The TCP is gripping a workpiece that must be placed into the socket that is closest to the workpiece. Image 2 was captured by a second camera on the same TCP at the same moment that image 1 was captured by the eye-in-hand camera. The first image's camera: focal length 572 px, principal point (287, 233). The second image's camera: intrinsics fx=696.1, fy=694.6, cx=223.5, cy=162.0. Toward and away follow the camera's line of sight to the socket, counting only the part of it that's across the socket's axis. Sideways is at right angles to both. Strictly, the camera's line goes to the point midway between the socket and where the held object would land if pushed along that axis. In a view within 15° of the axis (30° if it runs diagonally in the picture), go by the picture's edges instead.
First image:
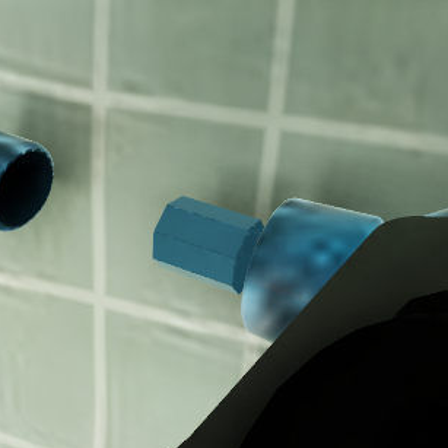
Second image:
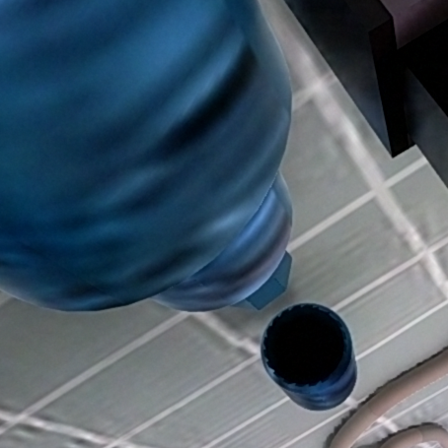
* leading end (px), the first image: (172, 231)
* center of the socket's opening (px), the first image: (24, 189)
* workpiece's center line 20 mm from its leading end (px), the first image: (265, 263)
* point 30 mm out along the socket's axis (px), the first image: (156, 246)
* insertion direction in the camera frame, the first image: [-0.91, -0.37, 0.17]
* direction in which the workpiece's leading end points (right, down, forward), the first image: [-0.92, -0.29, 0.27]
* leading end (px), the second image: (251, 269)
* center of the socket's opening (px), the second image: (304, 344)
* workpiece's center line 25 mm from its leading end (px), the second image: (199, 216)
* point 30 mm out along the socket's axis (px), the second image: (273, 285)
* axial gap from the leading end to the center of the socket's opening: 31 mm
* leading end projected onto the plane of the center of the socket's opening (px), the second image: (286, 332)
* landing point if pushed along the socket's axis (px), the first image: (40, 175)
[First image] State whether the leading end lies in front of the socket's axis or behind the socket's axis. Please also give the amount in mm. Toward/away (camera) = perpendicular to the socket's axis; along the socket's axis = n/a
3 mm behind
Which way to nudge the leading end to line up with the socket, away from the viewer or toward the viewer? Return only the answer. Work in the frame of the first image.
toward
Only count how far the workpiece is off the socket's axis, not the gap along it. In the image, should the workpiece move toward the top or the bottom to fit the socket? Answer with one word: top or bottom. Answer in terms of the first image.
bottom
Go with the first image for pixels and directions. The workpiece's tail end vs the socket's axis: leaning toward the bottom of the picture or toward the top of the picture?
up
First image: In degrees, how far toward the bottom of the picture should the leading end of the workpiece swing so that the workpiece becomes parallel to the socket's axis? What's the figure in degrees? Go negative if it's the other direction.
-4
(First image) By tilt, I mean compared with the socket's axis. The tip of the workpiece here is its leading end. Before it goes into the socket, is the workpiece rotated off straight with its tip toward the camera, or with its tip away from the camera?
It's rotated with its tip away from the camera.
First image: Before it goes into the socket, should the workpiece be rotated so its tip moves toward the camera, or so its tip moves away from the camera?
It should be rotated so its tip moves toward the camera.
